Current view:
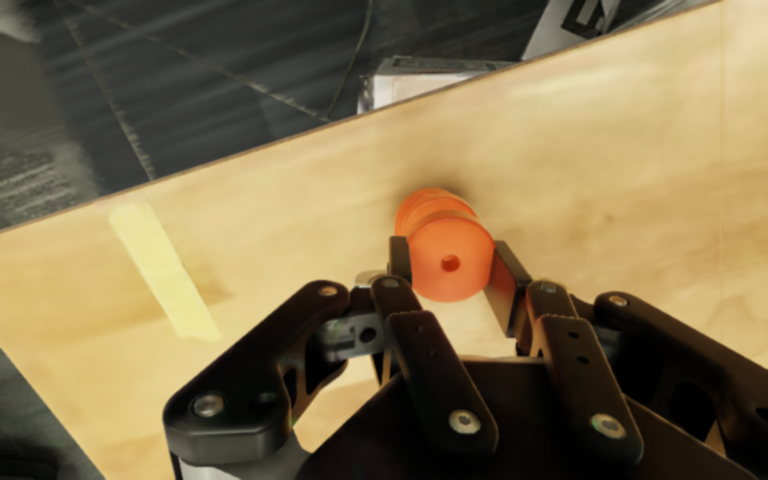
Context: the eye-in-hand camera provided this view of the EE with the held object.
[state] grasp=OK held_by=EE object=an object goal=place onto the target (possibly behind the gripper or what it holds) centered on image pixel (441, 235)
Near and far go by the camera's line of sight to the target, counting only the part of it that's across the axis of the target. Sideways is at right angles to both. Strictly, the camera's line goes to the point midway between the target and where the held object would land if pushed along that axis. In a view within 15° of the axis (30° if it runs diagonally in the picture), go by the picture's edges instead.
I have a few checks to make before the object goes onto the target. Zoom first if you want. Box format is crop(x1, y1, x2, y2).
crop(320, 150, 530, 360)
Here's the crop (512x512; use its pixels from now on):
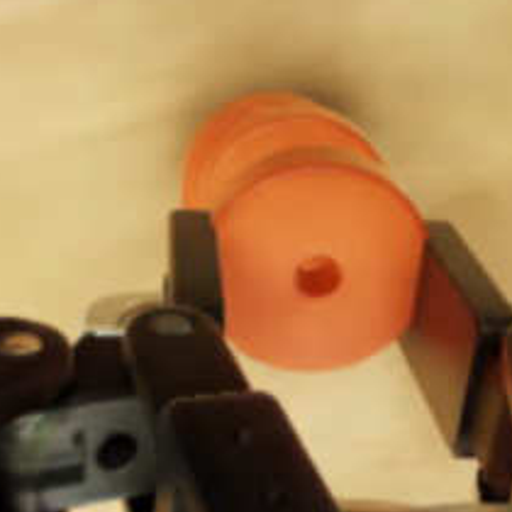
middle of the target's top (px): (296, 208)
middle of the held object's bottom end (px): (307, 247)
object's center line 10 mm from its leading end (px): (316, 274)
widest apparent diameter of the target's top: 193 px
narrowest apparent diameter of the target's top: 175 px
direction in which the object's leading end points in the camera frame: [0.00, -0.39, 0.92]
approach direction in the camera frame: [-0.01, -0.38, 0.92]
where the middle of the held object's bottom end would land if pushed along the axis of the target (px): (286, 189)
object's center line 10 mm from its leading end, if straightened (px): (316, 273)
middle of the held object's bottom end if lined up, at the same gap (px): (319, 269)
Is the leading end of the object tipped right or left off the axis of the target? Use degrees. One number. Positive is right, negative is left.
0.5
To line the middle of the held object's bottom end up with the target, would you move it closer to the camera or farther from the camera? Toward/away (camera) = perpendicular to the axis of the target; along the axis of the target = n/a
farther
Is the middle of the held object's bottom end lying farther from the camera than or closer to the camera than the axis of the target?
closer
